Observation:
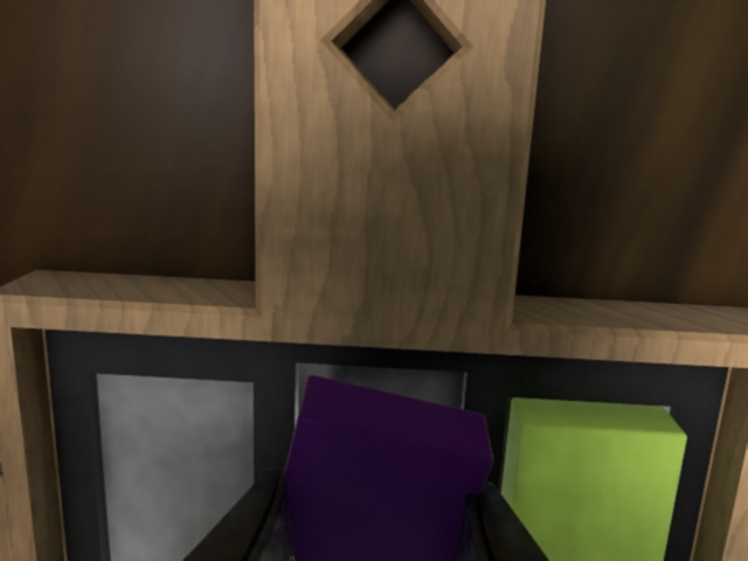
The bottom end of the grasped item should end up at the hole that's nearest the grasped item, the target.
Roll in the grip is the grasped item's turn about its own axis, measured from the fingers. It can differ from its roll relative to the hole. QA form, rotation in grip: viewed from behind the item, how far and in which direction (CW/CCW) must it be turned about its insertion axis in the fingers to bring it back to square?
11.8° CCW
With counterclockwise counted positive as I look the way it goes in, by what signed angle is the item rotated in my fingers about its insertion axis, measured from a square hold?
-11.8°
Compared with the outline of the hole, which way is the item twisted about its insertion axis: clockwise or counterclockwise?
It's twisted clockwise.
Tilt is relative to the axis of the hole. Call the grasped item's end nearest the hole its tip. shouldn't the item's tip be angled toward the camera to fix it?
no
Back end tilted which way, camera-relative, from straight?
Away from the camera.
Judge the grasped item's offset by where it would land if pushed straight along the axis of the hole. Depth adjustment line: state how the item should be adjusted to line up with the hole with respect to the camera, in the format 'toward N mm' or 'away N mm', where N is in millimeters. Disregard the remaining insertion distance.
away 4.6 mm
